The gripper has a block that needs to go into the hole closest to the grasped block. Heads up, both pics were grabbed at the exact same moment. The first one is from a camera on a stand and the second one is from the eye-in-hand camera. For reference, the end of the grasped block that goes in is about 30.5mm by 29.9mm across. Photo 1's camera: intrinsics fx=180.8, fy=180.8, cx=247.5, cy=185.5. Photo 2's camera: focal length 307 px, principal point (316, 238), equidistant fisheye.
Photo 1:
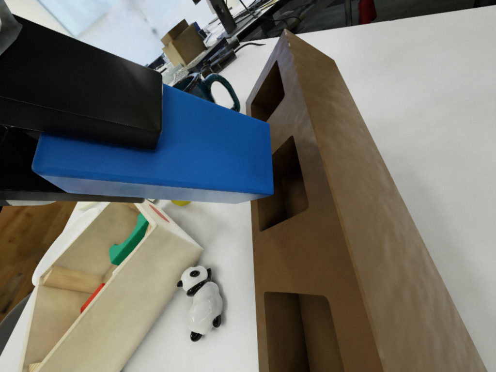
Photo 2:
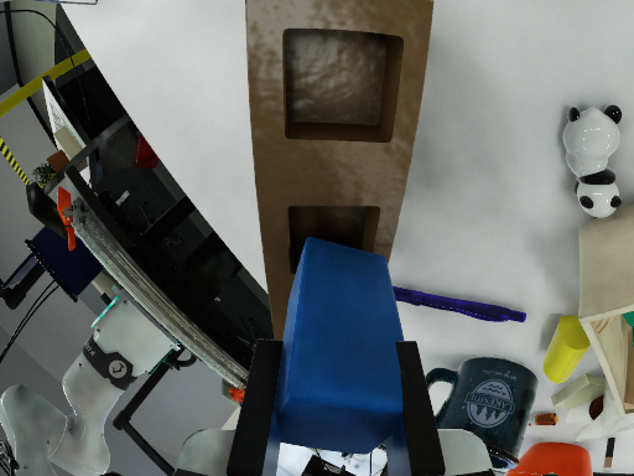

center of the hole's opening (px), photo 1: (275, 185)
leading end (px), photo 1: (250, 167)
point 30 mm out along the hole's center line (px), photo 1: (209, 171)
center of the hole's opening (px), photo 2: (331, 243)
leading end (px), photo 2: (335, 278)
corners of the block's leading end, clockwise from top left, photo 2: (307, 235), (387, 255), (358, 313), (288, 297)
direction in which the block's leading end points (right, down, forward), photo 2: [0.04, -0.52, 0.85]
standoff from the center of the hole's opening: 11.6 mm
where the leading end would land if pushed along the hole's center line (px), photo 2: (332, 257)
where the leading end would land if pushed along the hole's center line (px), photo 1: (272, 172)
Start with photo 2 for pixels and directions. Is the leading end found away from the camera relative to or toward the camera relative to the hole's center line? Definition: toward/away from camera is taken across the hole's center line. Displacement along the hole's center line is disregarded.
away
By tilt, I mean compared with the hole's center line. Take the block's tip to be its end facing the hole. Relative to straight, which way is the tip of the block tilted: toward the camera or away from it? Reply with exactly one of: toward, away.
away
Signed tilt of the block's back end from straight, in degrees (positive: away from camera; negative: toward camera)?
-8°
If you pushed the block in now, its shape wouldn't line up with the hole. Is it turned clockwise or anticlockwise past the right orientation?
It's turned clockwise past it.
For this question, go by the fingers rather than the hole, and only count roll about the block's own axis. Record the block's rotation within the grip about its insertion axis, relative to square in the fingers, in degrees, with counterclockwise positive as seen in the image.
-15°
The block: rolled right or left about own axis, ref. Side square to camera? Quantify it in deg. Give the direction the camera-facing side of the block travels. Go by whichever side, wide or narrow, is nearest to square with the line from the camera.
right, 18°
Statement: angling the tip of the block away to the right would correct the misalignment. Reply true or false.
false
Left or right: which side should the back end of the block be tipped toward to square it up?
Right
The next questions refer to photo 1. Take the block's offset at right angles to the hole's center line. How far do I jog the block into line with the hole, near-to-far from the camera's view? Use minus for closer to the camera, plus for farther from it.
-5.0 mm
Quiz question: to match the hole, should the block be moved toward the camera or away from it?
Toward it
